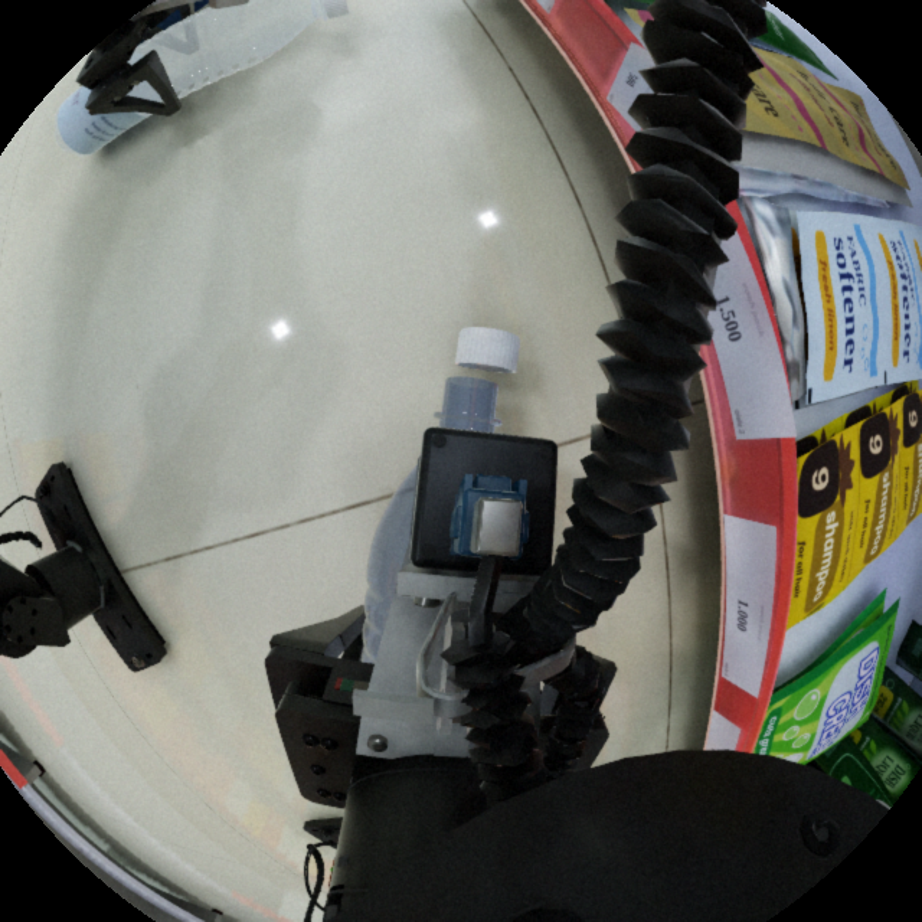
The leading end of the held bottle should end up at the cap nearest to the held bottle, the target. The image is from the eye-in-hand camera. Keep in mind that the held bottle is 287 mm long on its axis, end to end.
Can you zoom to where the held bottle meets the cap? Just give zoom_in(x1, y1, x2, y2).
zoom_in(390, 290, 540, 440)
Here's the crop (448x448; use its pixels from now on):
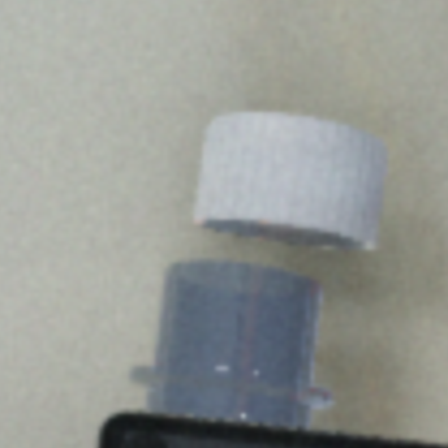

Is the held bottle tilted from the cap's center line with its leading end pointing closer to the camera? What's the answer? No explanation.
No

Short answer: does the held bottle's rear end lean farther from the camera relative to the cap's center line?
No

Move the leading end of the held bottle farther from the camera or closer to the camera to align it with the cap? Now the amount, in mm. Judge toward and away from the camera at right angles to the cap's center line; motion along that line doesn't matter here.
Can't tell exactly from this view: probably between 14 mm closer and 14 mm farther. A closer look or another angle would help.

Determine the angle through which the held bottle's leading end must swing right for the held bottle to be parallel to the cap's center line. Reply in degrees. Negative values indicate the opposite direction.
+1

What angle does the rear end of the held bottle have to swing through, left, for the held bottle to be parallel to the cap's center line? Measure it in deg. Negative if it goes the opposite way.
+1

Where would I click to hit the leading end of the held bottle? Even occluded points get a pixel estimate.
(243, 279)

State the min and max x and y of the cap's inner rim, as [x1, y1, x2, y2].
[201, 219, 367, 248]

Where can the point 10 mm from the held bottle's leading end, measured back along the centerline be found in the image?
(236, 341)

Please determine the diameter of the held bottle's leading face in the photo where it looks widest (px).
158

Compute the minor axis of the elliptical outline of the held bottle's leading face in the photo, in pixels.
32

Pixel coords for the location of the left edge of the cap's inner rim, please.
(201, 222)

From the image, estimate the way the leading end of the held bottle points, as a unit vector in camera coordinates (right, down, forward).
[0.12, -0.99, 0.00]

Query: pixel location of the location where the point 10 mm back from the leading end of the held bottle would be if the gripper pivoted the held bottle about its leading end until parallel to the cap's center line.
(234, 342)

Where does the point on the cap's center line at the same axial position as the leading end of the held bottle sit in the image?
(277, 286)

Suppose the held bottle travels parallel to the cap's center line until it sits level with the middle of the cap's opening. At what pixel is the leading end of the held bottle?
(251, 225)
